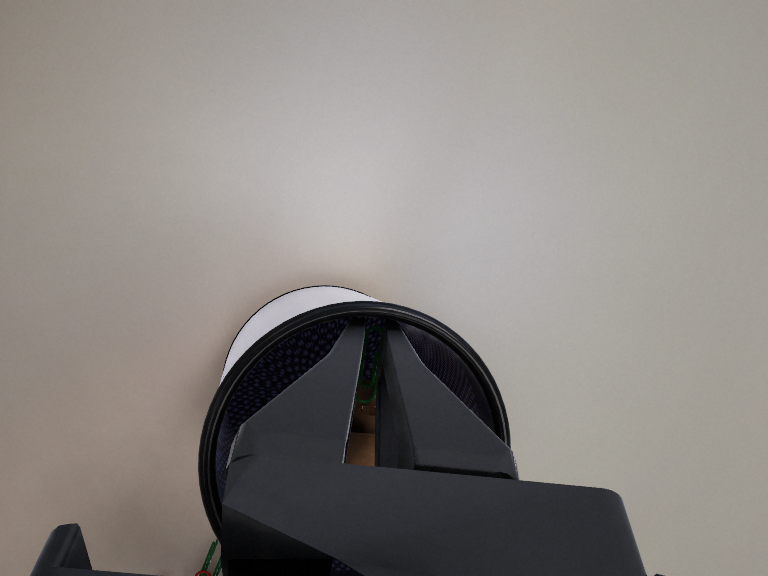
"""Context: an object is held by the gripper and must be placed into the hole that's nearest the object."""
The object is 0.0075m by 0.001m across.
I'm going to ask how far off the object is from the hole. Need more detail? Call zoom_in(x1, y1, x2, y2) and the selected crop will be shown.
zoom_in(290, 310, 440, 460)
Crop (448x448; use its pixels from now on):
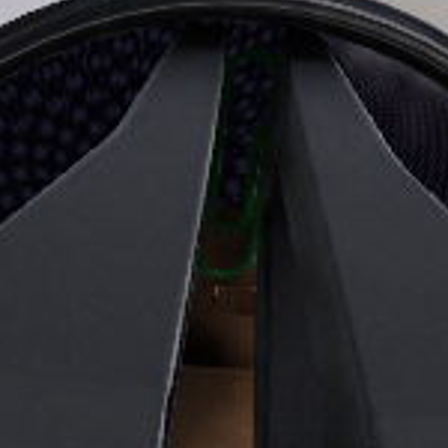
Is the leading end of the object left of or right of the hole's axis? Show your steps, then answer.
Leading end at (219, 278), hole at (268, 302)
Gap along the axis ≈ 2.4 mm
Pushed straight in, it lands at (217, 297)
Its miss has a component of 51.4 px left
Scale that way ≈ 9.49 px/mm
Offset = 51.4 / 9.49 = 5.4 mm
Final answer: left
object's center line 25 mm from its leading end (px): (246, 69)
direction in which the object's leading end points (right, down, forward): [-0.12, 0.91, 0.40]
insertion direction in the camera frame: [-0.10, 0.91, 0.39]
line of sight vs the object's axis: 56°
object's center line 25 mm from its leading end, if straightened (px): (241, 67)
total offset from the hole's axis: 5.4 mm
